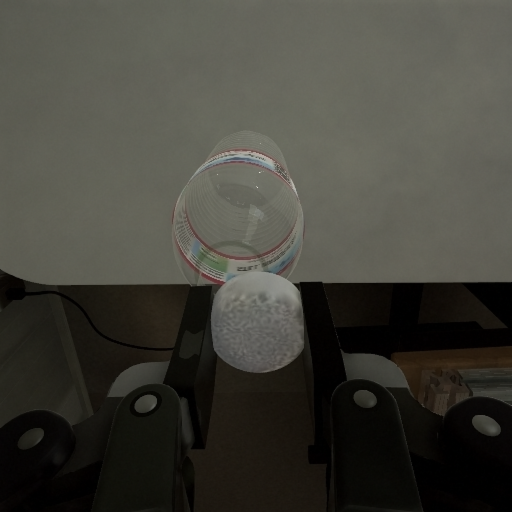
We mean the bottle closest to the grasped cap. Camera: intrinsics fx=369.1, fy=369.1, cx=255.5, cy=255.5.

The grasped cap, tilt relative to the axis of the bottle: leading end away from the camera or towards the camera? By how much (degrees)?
1° away
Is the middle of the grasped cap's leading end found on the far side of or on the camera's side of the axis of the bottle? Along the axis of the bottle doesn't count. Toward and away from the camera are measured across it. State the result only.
Camera's side
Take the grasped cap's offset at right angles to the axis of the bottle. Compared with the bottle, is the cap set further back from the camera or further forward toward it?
Further forward
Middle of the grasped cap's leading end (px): (258, 312)
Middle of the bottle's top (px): (229, 289)
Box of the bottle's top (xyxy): [197, 260, 261, 316]
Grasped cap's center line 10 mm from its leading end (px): (258, 332)
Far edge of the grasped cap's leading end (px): (254, 349)
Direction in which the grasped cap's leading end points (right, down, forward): [0.02, -0.42, 0.91]
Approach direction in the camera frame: [0.01, -0.43, 0.90]
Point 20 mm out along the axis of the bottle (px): (224, 324)
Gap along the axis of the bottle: 16.8 mm
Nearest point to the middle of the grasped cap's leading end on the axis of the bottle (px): (225, 317)
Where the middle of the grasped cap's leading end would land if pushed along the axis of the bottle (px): (258, 284)
